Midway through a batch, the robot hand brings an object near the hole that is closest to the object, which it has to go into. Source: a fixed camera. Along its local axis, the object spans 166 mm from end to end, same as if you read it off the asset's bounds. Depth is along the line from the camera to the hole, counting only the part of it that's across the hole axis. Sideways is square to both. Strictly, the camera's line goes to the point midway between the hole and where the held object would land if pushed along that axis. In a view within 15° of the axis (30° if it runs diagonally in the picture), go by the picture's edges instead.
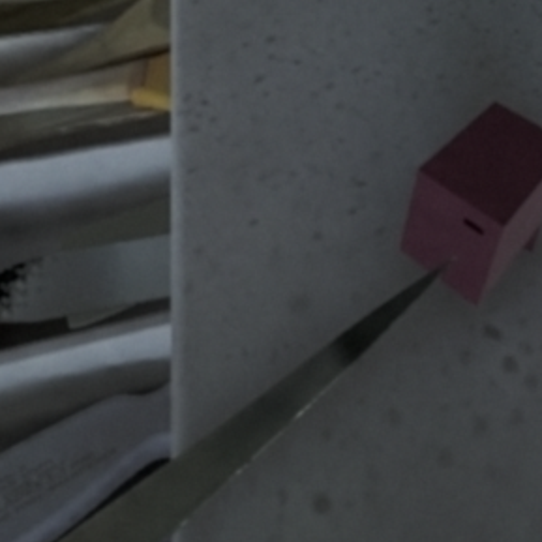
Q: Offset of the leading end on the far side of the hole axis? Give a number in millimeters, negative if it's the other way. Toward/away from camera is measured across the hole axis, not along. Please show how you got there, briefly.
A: Leading end at (457, 255), hole at (473, 226)
Gap along the axis ≈ 5.3 mm
Pushed straight in, it lands at (470, 240)
Its miss has a component of 12.0 px farther from the camera
Scale that way ≈ 3.18 px/mm
Offset = 12.0 / 3.18 = 3.8 mm
So: 3.8

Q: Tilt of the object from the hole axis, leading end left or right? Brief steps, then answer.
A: Leading end at (457, 255)
50 mm back along its center line: (241, 434)
If it were straight, that would be at (280, 460)
The difference has a component of 48.6 px left
At about 6.87 px/mm, that's 48.6 / 6.87 = 7.1 mm
Its back end leans asin(7.1 / 50) = 8° that way, so its leading end points right
So: Right

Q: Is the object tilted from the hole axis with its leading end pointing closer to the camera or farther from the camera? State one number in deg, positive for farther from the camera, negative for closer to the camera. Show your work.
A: If it were straight, the object would be seen about 51° from end-on
It's seen about 62° from end-on
Its back end leans 62 - 51 = 11° farther from the camera, so its leading end points closer to the camera
So: -11
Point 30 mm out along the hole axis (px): (387, 323)
